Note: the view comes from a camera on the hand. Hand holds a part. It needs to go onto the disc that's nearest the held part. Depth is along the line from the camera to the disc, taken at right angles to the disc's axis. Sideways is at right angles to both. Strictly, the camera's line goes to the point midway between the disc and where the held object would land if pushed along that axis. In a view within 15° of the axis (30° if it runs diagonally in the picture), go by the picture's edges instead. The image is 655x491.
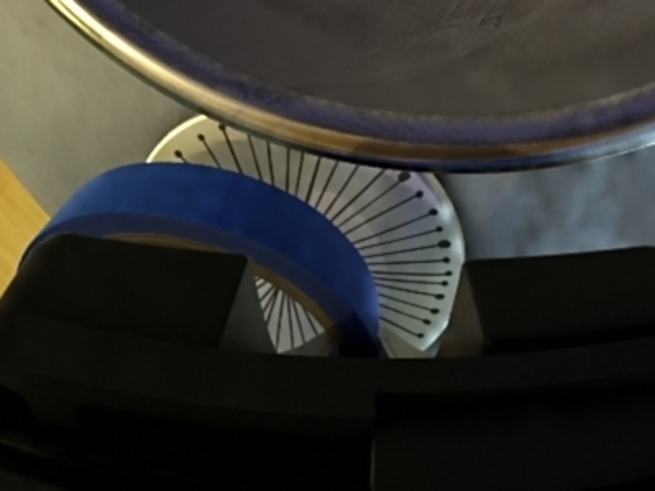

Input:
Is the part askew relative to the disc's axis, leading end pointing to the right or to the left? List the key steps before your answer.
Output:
Leading end at [205, 310]
10 mm back along its center line: [196, 333]
If it were straight, that would be at [190, 332]
The difference has a component of 5.9 px to the right
At about 3.85 px/mm, that's 5.9 / 3.85 = 1.5 mm
Its rear end leans asin(1.5 / 10) = 9° that way, so its leading end points to the left
=> left

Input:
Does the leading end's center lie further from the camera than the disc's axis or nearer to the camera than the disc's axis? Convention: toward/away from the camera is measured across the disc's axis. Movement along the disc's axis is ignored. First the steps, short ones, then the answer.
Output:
Leading end at [205, 310], disc at [286, 263]
Gap along the axis ≈ 25.0 mm
Pushed straight on, it lands at [236, 262]
Its miss has a component of 23.4 px further from the camera
Scale that way ≈ 2.43 px/mm
Offset = 23.4 / 2.43 = 9.6 mm
=> further

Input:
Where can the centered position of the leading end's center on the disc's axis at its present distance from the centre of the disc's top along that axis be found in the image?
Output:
[259, 313]

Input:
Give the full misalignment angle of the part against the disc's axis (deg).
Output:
10 deg
